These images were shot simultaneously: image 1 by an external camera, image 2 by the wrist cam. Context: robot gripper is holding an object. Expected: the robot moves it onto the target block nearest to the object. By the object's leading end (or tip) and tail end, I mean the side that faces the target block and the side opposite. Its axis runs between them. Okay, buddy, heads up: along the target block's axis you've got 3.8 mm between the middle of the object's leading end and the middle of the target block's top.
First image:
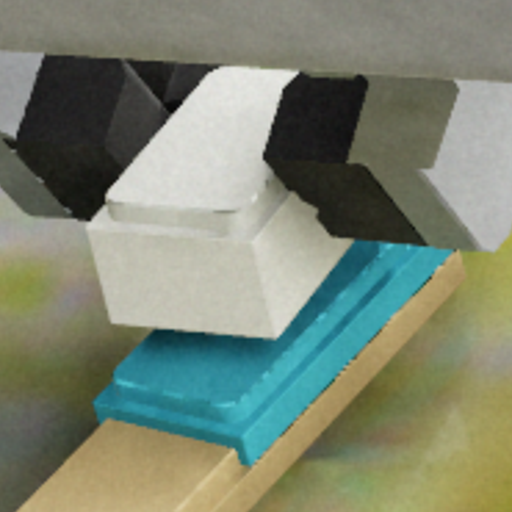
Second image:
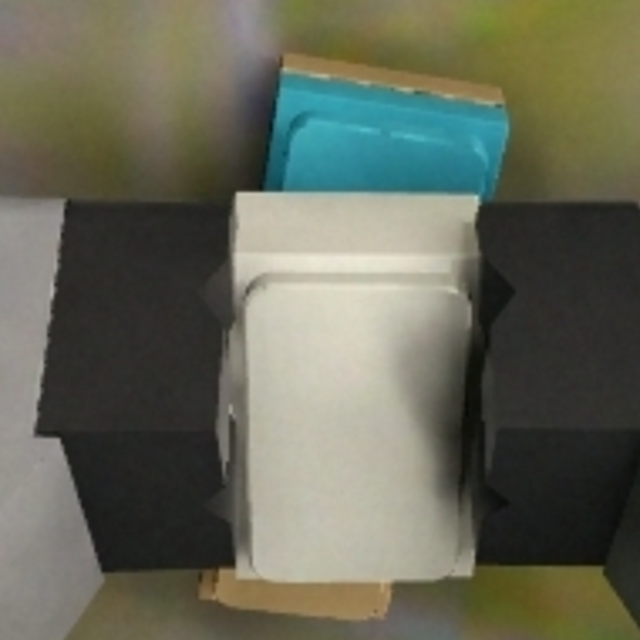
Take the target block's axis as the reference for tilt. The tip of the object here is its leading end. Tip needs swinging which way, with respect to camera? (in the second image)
Toward the camera.
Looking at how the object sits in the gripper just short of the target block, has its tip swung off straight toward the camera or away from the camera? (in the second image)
Its tip has swung 3° away from the camera.
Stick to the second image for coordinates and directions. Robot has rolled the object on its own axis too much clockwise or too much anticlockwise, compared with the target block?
anticlockwise
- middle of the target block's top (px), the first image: [267, 290]
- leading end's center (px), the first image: [256, 253]
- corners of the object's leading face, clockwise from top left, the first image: [236, 171], [400, 184], [277, 340], [110, 324]
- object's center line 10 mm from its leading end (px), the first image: [231, 152]
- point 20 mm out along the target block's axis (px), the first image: [212, 94]
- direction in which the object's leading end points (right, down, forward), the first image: [0.21, 0.83, 0.52]
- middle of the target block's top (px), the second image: [356, 321]
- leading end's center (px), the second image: [355, 351]
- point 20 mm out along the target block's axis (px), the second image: [358, 497]
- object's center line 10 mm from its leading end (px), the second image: [356, 429]
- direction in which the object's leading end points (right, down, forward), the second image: [-0.06, -0.43, 0.90]
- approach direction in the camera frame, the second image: [-0.06, -0.48, 0.87]
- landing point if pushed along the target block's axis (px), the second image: [355, 322]
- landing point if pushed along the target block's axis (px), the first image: [266, 290]
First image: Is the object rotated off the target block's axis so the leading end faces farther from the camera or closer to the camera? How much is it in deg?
closer, 3 degrees
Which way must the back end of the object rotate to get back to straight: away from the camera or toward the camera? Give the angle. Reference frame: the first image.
Toward the camera, 3°
